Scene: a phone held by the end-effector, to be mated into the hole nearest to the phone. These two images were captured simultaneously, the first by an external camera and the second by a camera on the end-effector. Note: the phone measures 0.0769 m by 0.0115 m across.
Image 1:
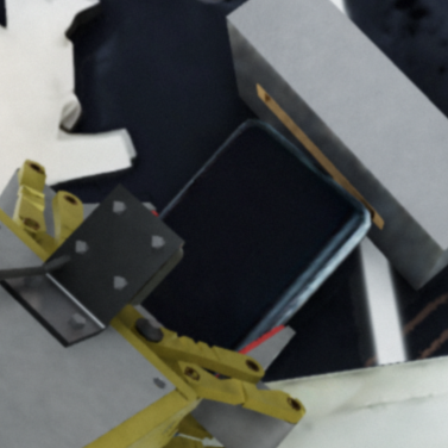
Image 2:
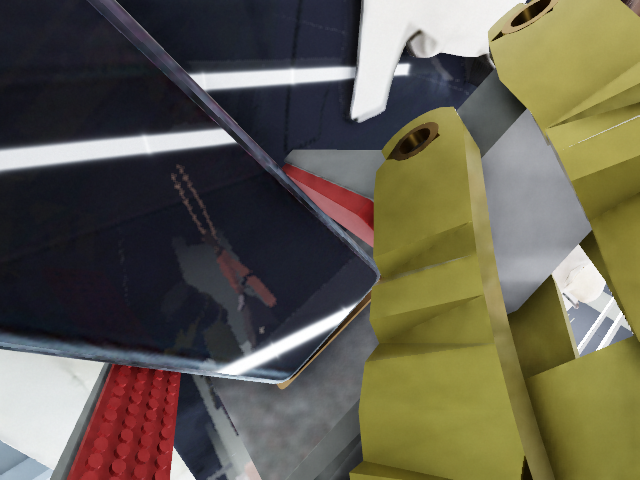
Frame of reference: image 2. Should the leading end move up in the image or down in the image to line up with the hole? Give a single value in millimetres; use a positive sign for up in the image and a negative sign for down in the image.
3
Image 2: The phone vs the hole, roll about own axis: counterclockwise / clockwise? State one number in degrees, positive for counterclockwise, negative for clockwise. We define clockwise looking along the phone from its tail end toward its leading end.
-1
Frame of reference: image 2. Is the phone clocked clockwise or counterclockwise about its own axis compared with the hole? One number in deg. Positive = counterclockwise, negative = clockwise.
-1
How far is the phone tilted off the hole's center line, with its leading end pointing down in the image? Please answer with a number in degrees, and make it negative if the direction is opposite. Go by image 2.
-1
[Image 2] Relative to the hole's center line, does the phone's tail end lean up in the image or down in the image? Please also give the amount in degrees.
1 degree down
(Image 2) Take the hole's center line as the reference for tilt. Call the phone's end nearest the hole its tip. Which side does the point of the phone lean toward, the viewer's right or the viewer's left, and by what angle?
The viewer's right, 9°
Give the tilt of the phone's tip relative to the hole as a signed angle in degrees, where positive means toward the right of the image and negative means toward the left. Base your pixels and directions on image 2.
+9°
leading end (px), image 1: (315, 165)
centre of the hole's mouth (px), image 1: (318, 155)
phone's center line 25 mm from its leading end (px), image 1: (278, 205)
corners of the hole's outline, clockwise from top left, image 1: (264, 91), (375, 212), (373, 220), (265, 102)
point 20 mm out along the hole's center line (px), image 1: (285, 181)
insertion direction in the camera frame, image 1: [0.77, -0.62, 0.16]
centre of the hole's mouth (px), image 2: (335, 319)
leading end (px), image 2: (329, 322)
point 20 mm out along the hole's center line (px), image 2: (323, 308)
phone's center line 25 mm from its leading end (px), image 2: (304, 311)
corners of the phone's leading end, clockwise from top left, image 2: (367, 267), (381, 279), (291, 380), (280, 363)
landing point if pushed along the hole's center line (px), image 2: (332, 324)
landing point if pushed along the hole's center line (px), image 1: (322, 159)
